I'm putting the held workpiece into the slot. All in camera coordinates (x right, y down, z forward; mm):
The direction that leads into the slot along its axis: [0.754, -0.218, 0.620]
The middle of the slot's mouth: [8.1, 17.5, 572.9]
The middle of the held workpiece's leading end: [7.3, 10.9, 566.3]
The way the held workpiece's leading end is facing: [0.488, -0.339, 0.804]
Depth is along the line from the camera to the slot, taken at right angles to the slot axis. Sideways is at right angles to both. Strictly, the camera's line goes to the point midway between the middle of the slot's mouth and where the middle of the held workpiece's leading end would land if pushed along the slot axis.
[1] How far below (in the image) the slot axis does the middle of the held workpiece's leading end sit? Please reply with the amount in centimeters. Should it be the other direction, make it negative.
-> -0.64
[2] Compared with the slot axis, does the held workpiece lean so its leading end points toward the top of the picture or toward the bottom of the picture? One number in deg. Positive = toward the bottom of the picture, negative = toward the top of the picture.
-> -11.6
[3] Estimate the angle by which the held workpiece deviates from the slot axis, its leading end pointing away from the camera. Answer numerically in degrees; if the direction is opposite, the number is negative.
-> +16.3
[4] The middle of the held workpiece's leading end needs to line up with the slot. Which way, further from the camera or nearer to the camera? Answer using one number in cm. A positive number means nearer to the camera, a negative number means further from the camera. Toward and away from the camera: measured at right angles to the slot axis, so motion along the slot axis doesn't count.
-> -0.60
